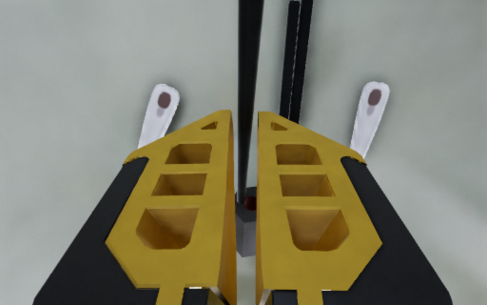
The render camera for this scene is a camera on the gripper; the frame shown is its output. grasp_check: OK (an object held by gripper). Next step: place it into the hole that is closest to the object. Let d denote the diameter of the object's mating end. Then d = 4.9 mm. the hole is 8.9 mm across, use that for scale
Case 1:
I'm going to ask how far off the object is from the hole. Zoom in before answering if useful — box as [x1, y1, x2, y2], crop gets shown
[190, 120, 290, 220]
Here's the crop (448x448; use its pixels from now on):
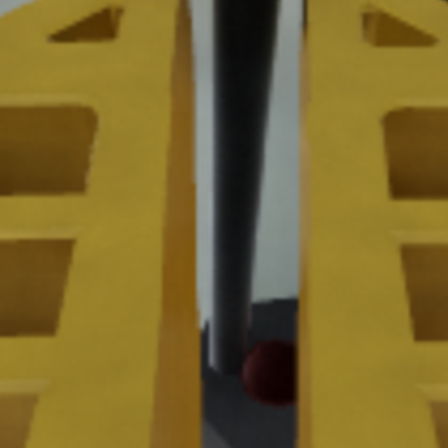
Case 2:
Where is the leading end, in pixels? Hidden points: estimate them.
(227,363)
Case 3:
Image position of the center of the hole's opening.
(278,372)
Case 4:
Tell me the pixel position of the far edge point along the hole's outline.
(280,342)
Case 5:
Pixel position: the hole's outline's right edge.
(315,375)
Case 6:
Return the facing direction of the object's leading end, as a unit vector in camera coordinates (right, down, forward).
[-0.03, 0.60, 0.80]
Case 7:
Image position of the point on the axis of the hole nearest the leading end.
(279,365)
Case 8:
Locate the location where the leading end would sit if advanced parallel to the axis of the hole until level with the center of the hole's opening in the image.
(227,370)
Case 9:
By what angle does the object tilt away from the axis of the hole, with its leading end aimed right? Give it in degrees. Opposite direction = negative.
-1
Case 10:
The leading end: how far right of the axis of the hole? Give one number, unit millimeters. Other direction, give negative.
-6.3
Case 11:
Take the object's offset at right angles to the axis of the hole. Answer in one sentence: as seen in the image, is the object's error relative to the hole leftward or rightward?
Its error is leftward.
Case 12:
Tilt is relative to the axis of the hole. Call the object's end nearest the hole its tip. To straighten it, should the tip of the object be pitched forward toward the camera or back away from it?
The tip should be pitched forward toward the camera.
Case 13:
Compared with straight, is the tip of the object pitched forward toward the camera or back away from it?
The tip is pitched back away from the camera.
